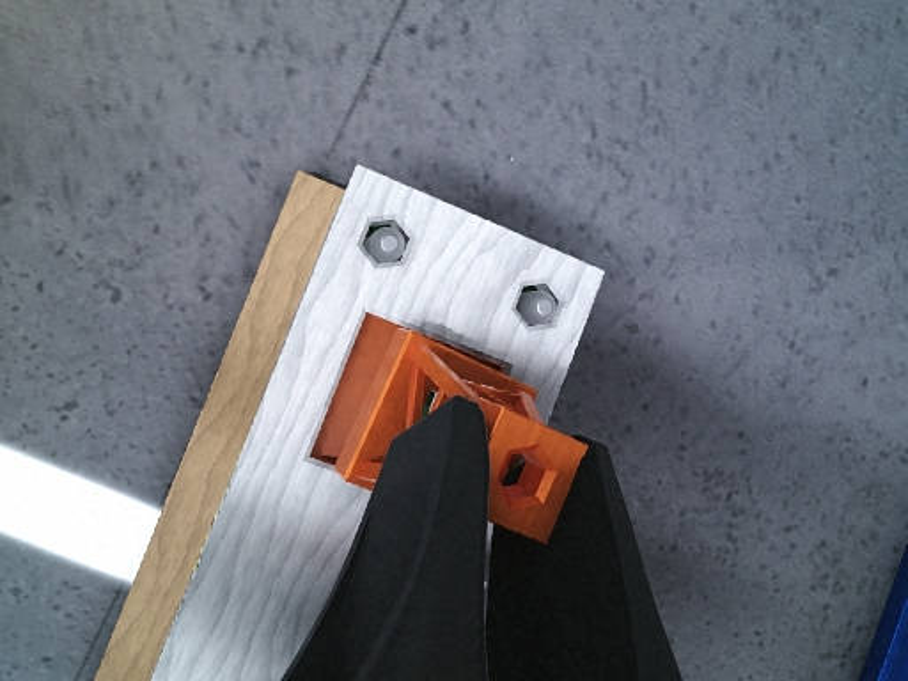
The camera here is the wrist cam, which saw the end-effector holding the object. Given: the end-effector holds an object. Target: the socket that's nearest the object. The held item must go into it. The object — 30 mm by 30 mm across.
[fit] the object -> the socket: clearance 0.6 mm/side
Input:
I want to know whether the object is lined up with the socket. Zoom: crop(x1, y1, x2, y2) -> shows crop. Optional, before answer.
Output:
crop(180, 190, 630, 640)
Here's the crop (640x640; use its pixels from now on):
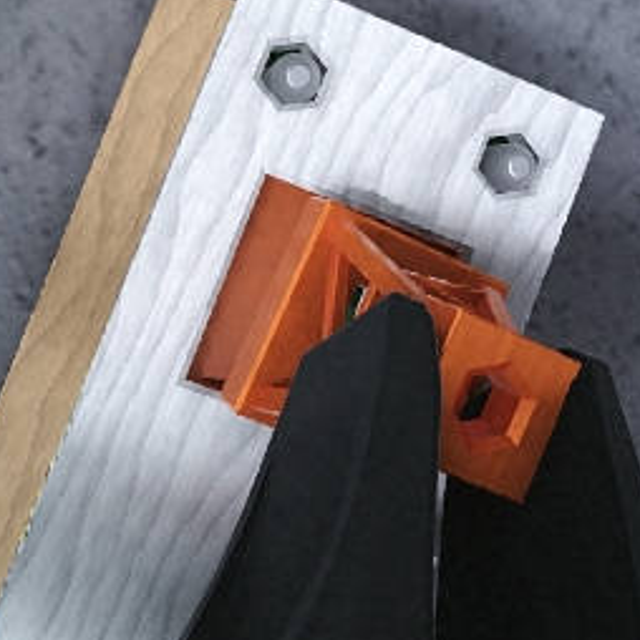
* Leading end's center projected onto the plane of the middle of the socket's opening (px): (352,332)
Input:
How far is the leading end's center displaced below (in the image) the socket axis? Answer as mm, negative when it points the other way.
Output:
2.5
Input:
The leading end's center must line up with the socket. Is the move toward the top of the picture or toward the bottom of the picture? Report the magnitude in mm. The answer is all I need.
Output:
Up, 2.5 mm
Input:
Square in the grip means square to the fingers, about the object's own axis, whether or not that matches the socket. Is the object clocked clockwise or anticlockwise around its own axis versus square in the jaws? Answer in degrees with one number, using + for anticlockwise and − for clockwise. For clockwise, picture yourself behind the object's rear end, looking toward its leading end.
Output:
-2
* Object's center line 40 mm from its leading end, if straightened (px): (419,378)
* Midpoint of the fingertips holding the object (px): (463,346)
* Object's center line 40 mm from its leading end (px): (488,406)
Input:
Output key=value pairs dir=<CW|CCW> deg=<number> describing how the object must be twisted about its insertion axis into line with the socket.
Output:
dir=CCW deg=3
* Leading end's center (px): (356,335)
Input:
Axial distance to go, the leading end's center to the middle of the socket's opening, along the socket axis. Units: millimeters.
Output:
Can't tell exactly from nearly end-on: roughly 0 to 16 mm. A side view would settle it.
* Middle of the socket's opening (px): (328,315)
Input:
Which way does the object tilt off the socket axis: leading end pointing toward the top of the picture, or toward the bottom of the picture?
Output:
Up
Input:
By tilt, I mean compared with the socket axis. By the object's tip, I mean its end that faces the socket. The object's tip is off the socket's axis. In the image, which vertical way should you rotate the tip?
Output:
Down
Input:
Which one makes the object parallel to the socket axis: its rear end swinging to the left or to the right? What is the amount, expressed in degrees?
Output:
Left, 11°
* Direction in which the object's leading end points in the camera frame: [-0.39, -0.10, 0.92]
